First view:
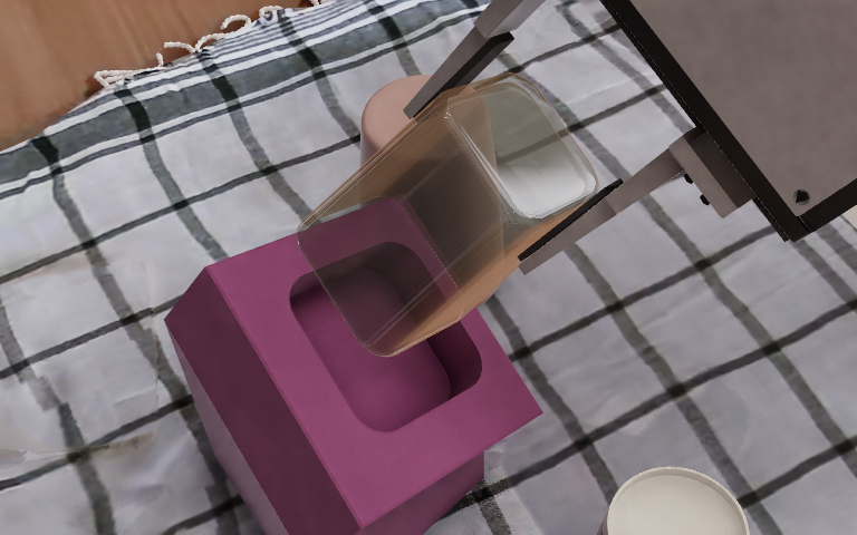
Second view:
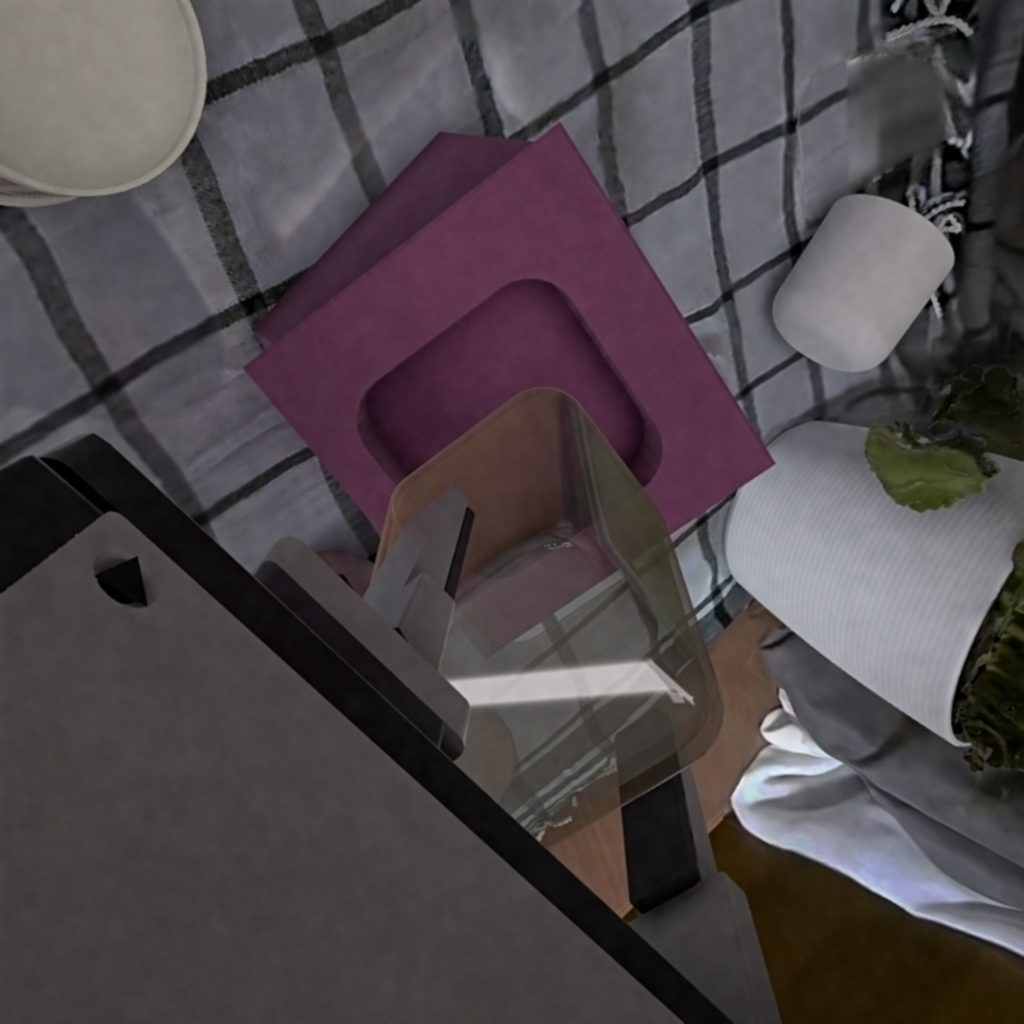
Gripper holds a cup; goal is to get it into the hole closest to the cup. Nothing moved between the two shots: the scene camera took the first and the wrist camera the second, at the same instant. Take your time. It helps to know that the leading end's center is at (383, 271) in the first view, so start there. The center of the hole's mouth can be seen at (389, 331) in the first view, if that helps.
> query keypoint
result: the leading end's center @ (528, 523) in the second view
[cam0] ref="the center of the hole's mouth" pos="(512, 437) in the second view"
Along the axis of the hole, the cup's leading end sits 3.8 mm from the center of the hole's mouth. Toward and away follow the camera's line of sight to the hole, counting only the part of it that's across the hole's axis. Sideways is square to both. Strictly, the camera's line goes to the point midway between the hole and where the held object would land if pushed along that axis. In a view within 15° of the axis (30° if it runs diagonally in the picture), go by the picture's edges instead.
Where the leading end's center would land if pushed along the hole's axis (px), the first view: (378, 275)
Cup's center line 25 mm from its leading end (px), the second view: (530, 559)
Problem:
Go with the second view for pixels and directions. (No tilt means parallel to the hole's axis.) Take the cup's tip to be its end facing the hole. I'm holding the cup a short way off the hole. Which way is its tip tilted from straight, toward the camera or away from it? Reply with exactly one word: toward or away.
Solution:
toward
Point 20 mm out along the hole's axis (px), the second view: (516, 455)
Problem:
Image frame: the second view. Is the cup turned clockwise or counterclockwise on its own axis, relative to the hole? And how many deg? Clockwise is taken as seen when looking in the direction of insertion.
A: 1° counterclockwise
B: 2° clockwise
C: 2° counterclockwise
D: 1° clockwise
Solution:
C
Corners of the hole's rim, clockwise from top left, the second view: (335, 411), (542, 256), (681, 462), (485, 596)
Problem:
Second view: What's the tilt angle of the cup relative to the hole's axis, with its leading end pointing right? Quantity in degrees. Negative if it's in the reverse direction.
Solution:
4
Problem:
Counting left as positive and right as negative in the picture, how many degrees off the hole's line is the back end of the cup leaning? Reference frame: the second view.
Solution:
4°
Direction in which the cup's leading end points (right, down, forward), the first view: [-0.55, 0.48, 0.68]
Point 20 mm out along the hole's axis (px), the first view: (414, 309)
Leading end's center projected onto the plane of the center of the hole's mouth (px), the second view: (527, 519)
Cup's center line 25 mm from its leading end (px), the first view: (417, 240)
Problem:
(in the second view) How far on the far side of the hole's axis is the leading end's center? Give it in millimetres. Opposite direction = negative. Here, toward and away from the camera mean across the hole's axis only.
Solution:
24.7
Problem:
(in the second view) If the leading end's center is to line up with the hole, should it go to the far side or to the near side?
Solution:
Near side
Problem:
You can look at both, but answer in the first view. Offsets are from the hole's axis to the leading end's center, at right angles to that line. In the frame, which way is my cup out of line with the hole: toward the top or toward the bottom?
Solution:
top
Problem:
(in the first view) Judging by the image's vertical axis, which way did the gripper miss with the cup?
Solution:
Up
